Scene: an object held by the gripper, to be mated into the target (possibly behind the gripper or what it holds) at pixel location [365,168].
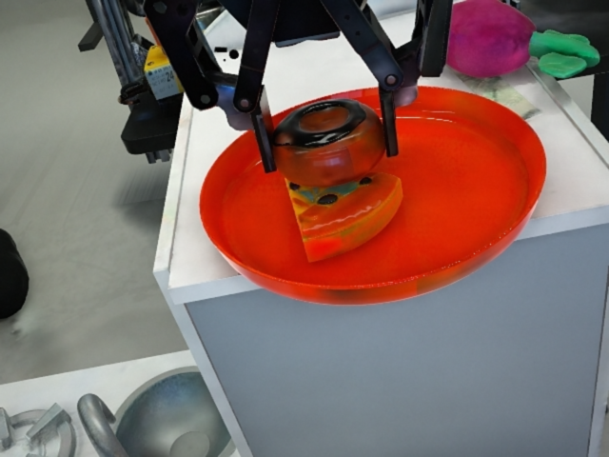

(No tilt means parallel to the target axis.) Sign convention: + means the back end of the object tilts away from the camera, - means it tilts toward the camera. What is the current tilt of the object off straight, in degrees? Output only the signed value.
+2

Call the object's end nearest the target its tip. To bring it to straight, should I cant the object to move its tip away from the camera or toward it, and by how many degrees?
Tip away from the camera, 2°

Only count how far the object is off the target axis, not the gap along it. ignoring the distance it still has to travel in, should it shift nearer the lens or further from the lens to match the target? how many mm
nearer the lens, 7.6 mm

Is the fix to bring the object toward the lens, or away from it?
Toward the lens, 7.6 mm.

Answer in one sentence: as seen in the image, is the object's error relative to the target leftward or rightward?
Its error is leftward.
